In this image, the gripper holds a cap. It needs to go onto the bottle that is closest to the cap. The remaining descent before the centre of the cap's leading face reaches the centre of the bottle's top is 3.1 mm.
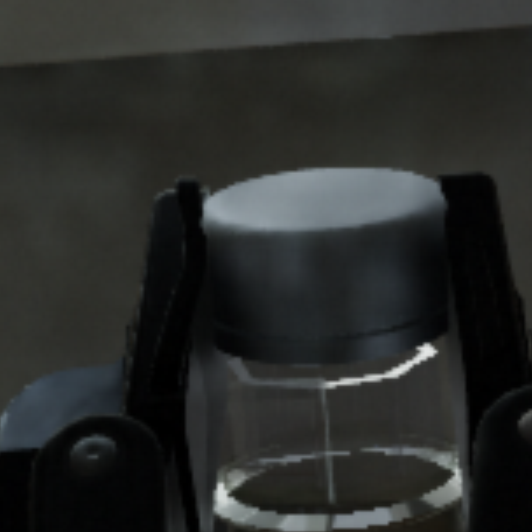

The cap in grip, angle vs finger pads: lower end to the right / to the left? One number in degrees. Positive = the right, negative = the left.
0
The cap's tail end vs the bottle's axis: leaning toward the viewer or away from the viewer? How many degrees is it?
Toward, 4 deg
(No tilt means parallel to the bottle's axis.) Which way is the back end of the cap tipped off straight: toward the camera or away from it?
The back end is tipped toward the camera.
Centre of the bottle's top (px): (331, 356)
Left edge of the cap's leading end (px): (202, 330)
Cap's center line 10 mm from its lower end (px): (325, 232)
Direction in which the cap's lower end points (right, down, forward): [0.06, 1.00, 0.07]
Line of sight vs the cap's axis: 71 deg
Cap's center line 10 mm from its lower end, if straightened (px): (323, 230)
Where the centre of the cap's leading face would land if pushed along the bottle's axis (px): (333, 348)
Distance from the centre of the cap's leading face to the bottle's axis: 3 mm
